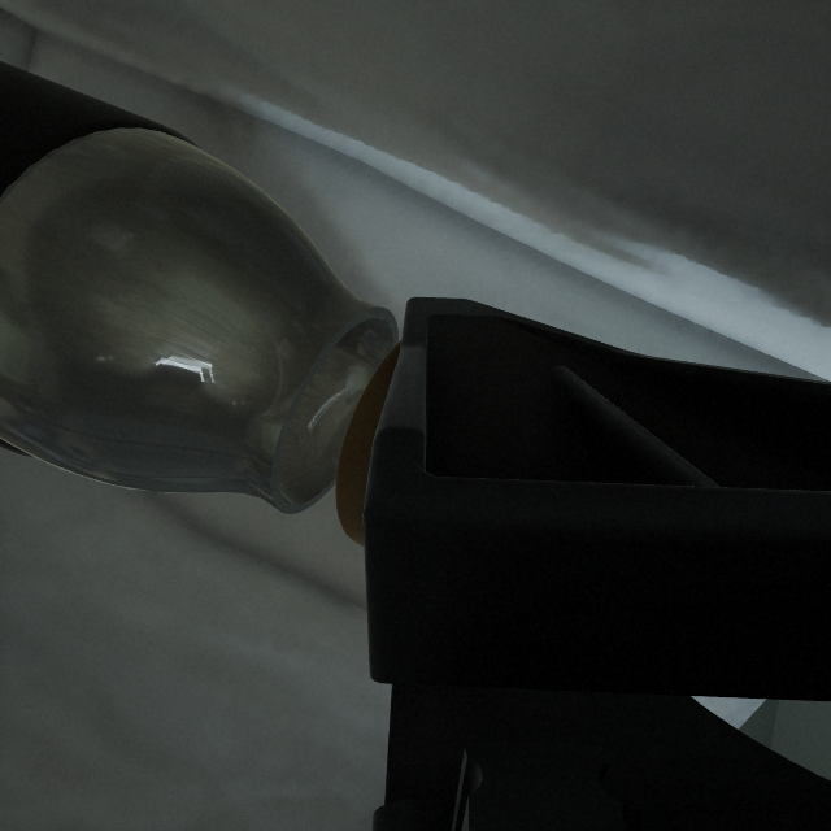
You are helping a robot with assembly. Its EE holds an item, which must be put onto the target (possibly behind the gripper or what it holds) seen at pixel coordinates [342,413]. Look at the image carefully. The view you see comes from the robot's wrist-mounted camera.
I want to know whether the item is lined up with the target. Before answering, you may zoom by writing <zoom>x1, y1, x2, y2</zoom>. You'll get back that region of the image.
<zoom>180, 180, 620, 620</zoom>
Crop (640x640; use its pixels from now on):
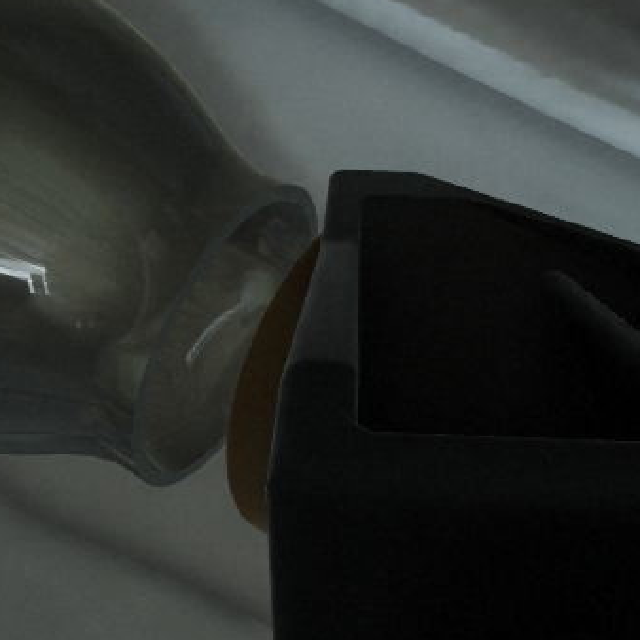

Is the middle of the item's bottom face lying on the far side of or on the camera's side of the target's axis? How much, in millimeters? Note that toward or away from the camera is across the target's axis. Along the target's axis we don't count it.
far side, 18.6 mm

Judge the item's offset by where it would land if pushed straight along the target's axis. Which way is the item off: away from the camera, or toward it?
away

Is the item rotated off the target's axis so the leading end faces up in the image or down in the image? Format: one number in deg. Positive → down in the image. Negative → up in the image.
2

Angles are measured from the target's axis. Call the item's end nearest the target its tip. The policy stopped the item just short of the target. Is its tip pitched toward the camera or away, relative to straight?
Its tip is pitched away from the camera.

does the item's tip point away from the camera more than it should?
yes
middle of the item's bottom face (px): x=338, y=366
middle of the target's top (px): x=235, y=339
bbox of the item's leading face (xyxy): [221, 194, 427, 528]
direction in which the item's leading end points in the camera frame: [-0.82, -0.36, 0.44]
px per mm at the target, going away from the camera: 2.8
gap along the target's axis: 8.7 mm
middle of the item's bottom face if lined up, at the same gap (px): x=295, y=369
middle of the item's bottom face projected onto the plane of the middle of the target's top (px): x=286, y=340
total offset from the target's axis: 18.9 mm
